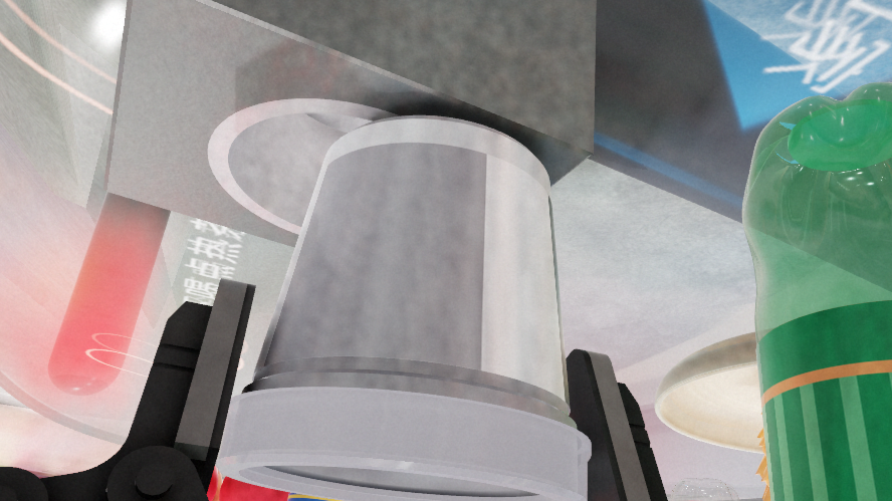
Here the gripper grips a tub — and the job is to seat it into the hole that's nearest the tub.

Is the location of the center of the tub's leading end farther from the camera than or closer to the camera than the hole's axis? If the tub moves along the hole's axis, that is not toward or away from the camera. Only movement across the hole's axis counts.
Closer

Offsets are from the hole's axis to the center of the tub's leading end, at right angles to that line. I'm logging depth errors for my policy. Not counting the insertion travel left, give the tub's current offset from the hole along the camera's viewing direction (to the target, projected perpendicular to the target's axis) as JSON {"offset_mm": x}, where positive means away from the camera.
{"offset_mm": -18.1}

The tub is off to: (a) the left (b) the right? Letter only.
b

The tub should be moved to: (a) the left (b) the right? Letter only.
a

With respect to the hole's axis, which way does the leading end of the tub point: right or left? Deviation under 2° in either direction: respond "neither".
neither

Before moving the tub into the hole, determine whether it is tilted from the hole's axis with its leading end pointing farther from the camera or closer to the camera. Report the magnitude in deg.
Closer, 3°

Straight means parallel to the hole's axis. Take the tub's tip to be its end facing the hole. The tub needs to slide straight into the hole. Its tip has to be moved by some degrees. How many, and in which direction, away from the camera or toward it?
3 degrees, away from the camera.

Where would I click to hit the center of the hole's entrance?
[348, 186]

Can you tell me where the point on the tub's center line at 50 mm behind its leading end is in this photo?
[412, 392]

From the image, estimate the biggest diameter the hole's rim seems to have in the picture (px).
241 px

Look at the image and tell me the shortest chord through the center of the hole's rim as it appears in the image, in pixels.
121 px

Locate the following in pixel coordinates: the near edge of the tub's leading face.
[455, 115]

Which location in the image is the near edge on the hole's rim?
[354, 116]

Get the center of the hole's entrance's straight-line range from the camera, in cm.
18.6 cm

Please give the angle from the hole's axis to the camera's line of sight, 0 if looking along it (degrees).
60°

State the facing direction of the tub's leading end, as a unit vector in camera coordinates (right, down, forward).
[0.09, -0.89, 0.45]

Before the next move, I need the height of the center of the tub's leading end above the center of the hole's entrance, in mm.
3.6 mm

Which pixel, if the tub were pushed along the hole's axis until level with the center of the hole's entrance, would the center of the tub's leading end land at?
[439, 163]

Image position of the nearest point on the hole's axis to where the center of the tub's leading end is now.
[345, 198]

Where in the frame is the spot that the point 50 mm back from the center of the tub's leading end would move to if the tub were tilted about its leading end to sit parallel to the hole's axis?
[406, 389]
